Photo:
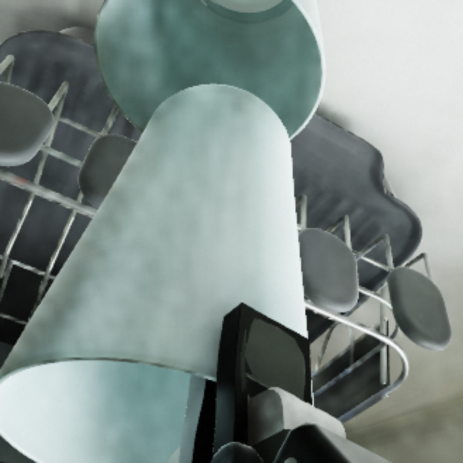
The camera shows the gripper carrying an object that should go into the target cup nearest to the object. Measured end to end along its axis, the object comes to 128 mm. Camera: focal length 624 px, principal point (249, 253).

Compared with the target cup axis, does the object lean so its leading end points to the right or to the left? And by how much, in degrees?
left, 1 deg

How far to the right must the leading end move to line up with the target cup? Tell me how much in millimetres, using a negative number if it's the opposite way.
-12.2

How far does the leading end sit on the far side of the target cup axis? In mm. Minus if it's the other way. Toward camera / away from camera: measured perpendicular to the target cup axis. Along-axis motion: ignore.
+23.1

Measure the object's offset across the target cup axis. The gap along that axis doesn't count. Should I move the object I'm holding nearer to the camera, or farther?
I should move it nearer.

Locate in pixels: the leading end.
(220, 141)

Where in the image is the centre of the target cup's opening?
(208, 71)

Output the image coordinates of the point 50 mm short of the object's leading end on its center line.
(198, 233)

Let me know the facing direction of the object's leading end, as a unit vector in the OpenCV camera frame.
[0.12, -0.75, 0.65]

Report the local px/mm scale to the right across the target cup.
2.7

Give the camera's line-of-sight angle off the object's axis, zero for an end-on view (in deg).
40 deg

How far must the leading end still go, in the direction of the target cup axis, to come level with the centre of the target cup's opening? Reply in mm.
9.7 mm

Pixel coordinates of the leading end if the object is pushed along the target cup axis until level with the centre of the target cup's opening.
(224, 127)

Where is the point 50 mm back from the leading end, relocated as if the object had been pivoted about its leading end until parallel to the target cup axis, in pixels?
(195, 232)
